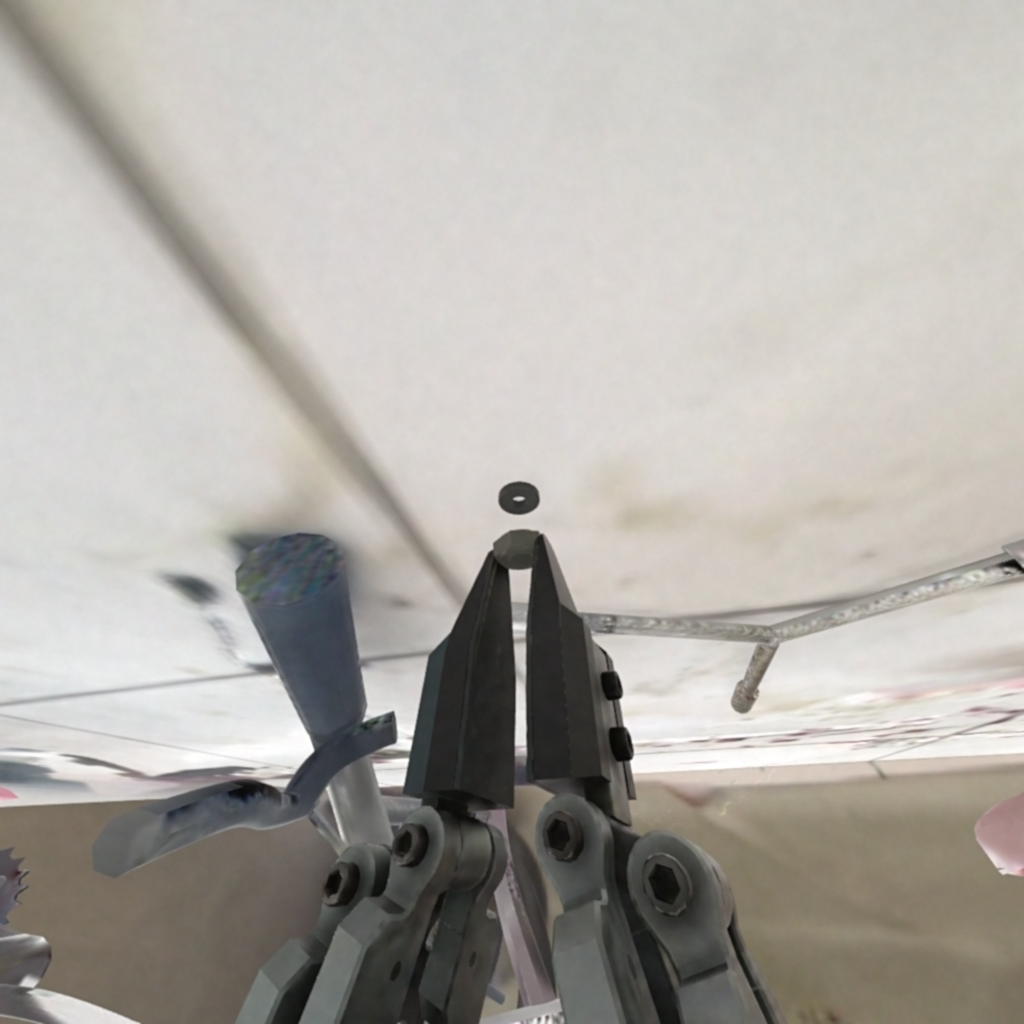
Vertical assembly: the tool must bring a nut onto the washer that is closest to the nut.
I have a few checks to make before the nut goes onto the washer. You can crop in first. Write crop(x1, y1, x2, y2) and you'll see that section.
crop(450, 460, 580, 590)
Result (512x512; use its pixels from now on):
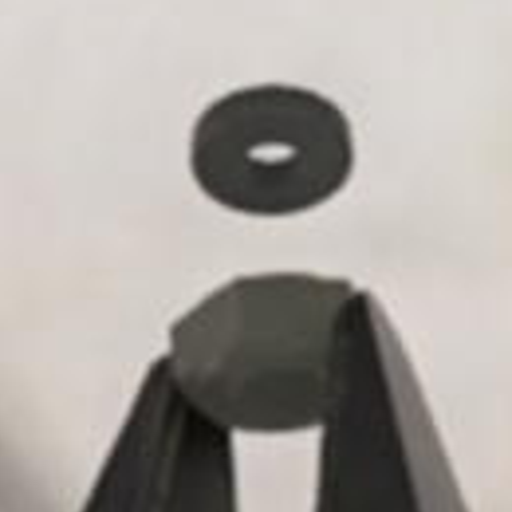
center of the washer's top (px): (272, 166)
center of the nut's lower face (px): (275, 316)
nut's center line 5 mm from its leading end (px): (281, 376)
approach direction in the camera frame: [-0.02, -0.76, 0.65]
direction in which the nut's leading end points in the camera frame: [-0.08, -0.82, 0.56]
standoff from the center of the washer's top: 0.0124 m
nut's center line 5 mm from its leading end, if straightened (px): (277, 372)
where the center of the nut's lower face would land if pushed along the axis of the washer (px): (271, 192)
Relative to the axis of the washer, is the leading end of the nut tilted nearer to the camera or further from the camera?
nearer
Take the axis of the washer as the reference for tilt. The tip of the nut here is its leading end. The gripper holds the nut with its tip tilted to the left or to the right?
The tip is tilted to the left.
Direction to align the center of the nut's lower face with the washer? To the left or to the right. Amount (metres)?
0.0002 m right
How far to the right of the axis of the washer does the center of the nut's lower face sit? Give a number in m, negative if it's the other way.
-0.0002
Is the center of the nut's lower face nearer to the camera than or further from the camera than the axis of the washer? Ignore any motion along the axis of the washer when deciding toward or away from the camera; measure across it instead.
further
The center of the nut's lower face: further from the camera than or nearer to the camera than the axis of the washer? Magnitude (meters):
0.0030 m further
